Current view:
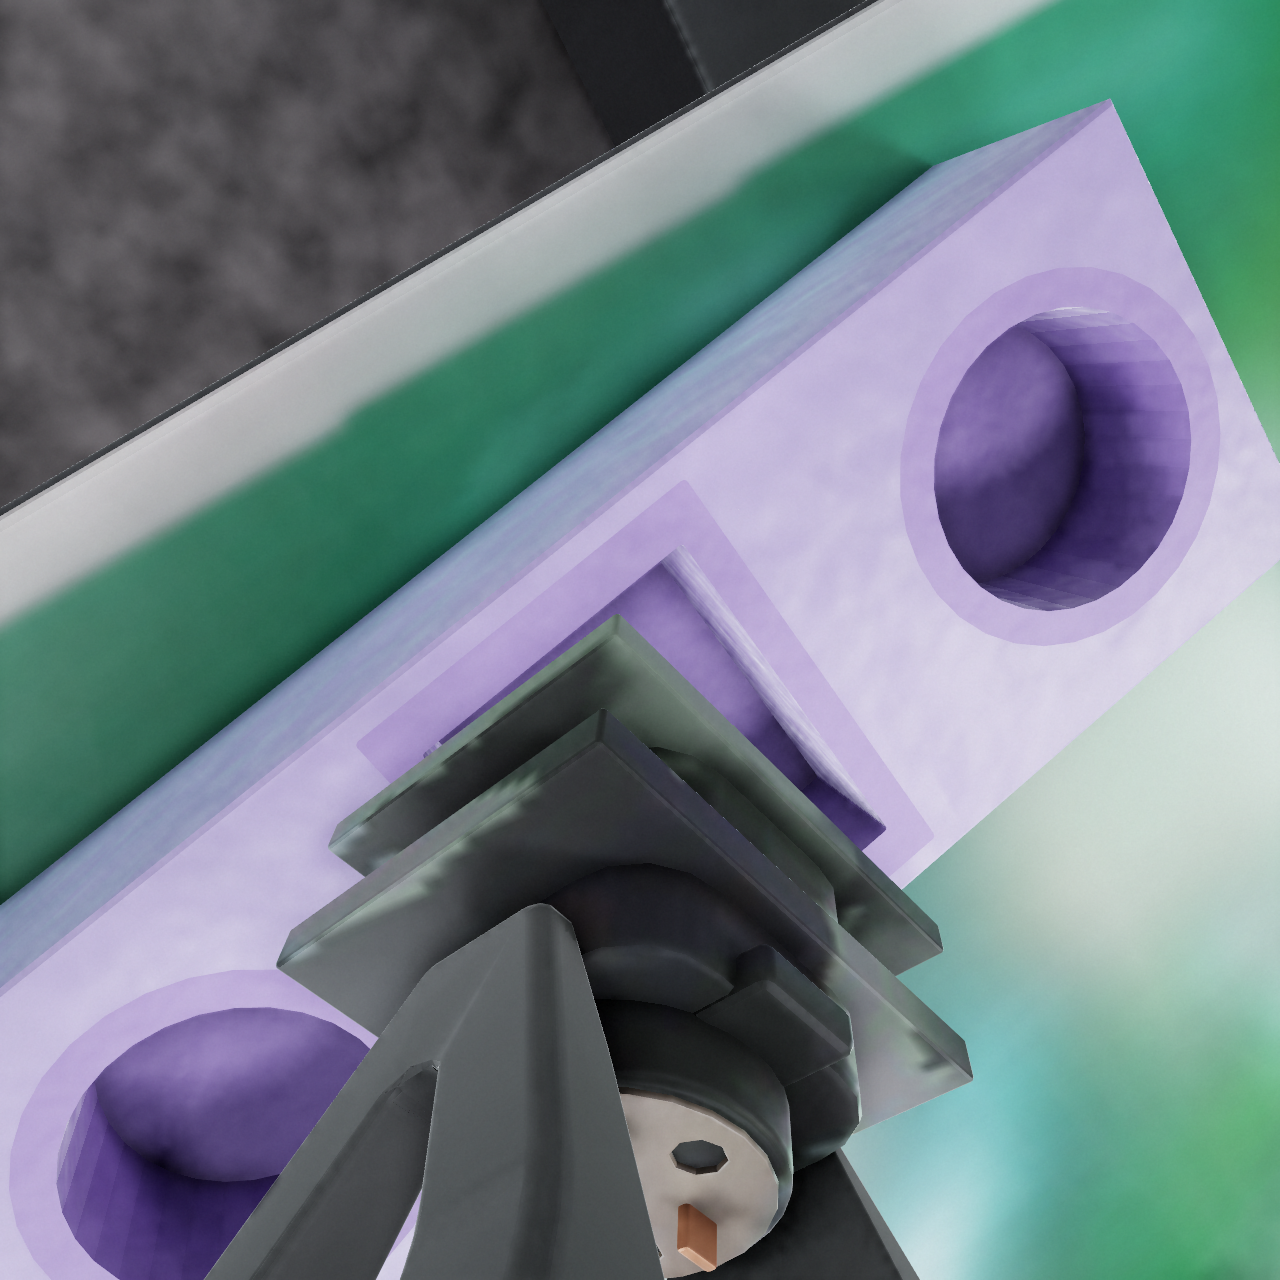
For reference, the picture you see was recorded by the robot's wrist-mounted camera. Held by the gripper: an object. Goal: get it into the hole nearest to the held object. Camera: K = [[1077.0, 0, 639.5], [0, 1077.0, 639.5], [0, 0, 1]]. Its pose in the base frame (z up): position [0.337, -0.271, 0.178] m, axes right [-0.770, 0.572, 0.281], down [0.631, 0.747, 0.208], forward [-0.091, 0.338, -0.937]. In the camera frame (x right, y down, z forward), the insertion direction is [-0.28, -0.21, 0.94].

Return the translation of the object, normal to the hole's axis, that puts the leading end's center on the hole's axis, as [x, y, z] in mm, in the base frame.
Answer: [-8.8, 9.9, 0.0]
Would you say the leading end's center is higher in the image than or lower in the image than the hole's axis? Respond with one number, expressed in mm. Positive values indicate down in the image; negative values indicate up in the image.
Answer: -2.7
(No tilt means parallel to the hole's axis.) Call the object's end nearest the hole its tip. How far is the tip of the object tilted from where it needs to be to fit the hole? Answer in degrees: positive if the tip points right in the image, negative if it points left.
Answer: +19°
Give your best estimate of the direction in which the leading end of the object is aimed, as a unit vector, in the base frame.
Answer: [-0.46, -0.08, -0.89]
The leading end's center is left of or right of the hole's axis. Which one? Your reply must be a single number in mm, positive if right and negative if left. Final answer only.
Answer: -13.0
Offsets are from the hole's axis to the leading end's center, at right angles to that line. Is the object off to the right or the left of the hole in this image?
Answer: The left
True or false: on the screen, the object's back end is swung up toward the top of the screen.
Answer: False
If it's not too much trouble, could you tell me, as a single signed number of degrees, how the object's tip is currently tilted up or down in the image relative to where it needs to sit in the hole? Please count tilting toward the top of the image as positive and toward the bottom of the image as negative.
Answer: +19°
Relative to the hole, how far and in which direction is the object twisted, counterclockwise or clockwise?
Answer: It's twisted 8° counterclockwise.
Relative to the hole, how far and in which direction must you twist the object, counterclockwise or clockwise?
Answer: Twist it 8° clockwise.
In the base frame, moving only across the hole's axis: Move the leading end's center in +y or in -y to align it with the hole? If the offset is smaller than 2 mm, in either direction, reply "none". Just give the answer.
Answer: +y
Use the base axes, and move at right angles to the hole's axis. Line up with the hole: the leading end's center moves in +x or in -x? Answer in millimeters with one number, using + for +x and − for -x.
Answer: -8.8
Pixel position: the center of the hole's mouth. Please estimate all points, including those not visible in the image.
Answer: (672, 794)
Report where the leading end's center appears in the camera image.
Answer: (641, 875)
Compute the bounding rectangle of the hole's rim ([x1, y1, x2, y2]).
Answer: [421, 543, 887, 1022]
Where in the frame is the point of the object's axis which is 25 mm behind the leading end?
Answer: (625, 1077)
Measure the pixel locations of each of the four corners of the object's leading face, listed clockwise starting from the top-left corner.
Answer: (335, 823), (617, 610), (939, 925), (658, 1071)
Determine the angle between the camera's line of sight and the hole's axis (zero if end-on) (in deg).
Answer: 27°
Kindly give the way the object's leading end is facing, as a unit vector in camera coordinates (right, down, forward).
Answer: [0.06, -0.53, 0.85]
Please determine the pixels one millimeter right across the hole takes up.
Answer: 7.0
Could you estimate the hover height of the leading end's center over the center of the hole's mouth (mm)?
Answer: 29.0 mm
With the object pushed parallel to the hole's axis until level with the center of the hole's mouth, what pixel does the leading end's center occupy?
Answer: (579, 785)
